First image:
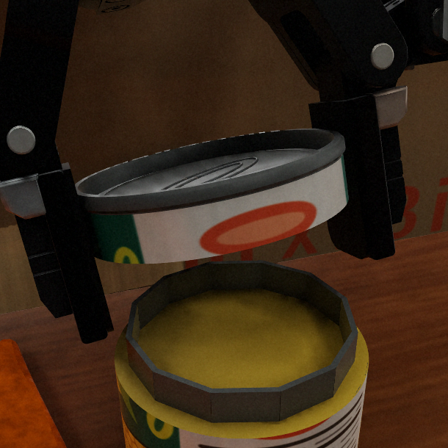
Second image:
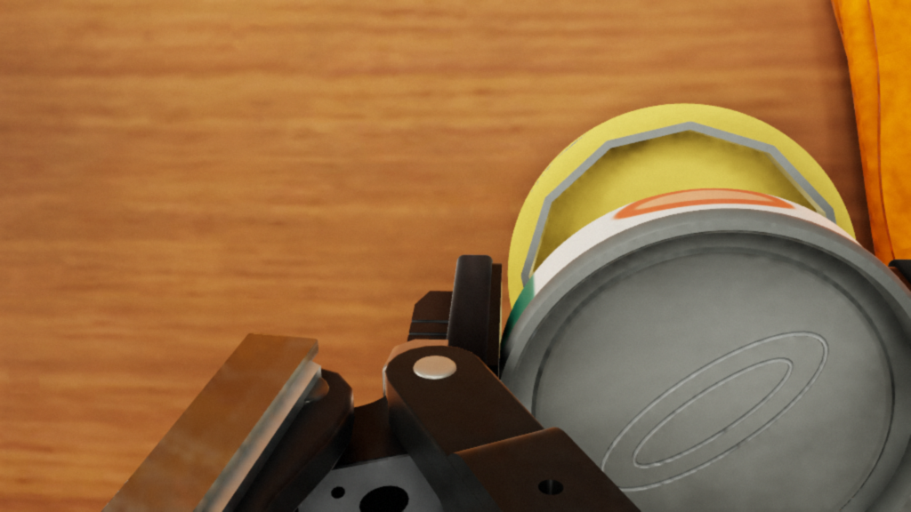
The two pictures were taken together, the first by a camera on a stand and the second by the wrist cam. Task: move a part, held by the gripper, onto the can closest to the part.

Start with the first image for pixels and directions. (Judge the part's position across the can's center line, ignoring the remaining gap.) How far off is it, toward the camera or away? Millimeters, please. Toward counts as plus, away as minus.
-11 mm
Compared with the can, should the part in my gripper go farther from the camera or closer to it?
It should go closer to the camera.
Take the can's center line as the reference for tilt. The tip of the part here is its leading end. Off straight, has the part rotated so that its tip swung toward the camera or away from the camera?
Toward the camera
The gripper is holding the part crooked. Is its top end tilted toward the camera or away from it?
away
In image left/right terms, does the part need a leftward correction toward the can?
No
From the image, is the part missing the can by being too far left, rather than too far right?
Yes
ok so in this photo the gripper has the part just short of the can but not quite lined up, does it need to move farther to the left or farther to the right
farther to the right
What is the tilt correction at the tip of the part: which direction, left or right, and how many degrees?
Left, 10°
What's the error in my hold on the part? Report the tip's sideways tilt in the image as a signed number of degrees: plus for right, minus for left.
10°
